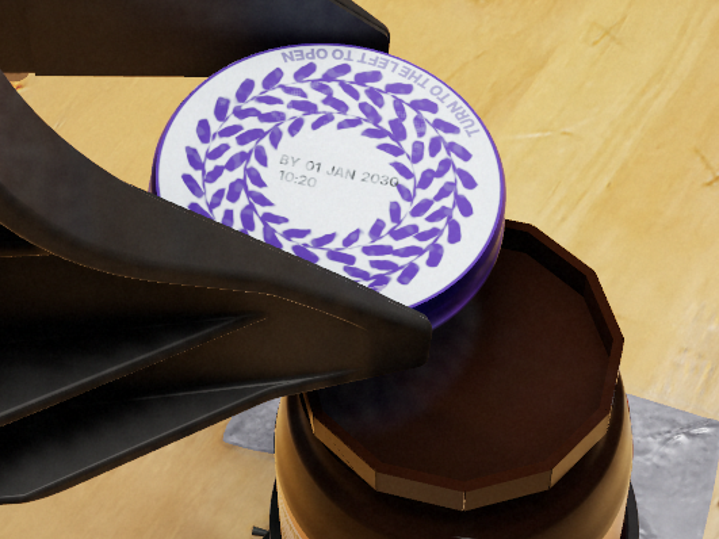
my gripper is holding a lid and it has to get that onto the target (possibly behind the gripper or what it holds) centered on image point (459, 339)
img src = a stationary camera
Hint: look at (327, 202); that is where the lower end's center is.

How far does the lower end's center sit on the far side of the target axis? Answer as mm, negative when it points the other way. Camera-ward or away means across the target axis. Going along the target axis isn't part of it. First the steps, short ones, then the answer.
Lower end at (327, 202), target at (459, 339)
Gap along the axis ≈ 11.6 mm
Pushed straight on, it lands at (329, 239)
Its miss has a component of 101.7 px further from the camera
Scale that way ≈ 4.43 px/mm
Offset = 101.7 / 4.43 = 23.0 mm
Final answer: 23.0

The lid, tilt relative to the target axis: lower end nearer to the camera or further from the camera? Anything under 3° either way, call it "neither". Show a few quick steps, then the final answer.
Lower end at (327, 202)
10 mm back along its center line: (330, 170)
If it were straight, that would be at (325, 169)
The difference has a component of 0.8 px nearer to the camera
At about 4.29 px/mm, that's 0.8 / 4.29 = 0.2 mm
Its rear end leans asin(0.2 / 10) = 1° that way, so its lower end points further from the camera
Final answer: neither
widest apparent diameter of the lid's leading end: 357 px
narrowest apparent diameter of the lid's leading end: 287 px
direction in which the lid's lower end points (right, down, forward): [-0.10, 0.66, 0.74]
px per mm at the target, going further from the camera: 4.7
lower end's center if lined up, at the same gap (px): (461, 304)
